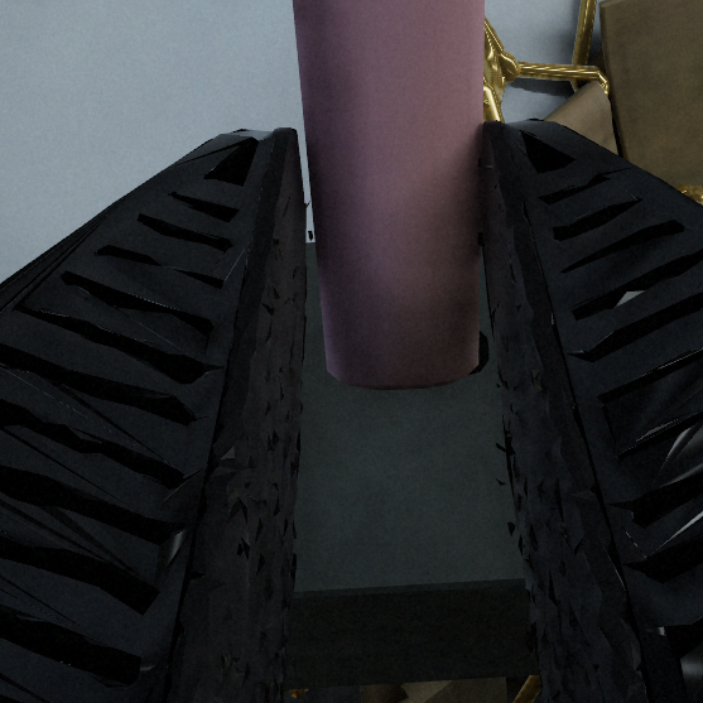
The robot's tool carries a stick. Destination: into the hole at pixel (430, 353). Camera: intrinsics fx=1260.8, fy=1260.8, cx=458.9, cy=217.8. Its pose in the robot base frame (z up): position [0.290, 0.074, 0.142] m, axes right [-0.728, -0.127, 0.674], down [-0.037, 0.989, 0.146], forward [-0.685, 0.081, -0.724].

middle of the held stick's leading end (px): (403, 372)

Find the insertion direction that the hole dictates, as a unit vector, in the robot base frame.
[-0.64, 0.57, -0.52]
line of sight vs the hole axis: 25°

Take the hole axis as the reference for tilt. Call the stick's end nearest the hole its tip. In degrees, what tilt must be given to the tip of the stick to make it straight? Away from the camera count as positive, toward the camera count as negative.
+19°

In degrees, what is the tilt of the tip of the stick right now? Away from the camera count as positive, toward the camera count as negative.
-19°
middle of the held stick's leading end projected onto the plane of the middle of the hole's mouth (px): (428, 502)

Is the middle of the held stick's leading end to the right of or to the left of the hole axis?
left

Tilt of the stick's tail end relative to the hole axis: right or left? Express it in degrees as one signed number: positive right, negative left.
5

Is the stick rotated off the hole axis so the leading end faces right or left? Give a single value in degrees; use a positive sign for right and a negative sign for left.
-5
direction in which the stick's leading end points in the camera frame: [0.00, 0.77, 0.64]
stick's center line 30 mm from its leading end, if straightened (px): (363, 166)

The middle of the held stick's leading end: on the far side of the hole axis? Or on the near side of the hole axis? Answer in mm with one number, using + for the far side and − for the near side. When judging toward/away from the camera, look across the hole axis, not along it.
-16
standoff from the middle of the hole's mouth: 33 mm
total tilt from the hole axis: 20°
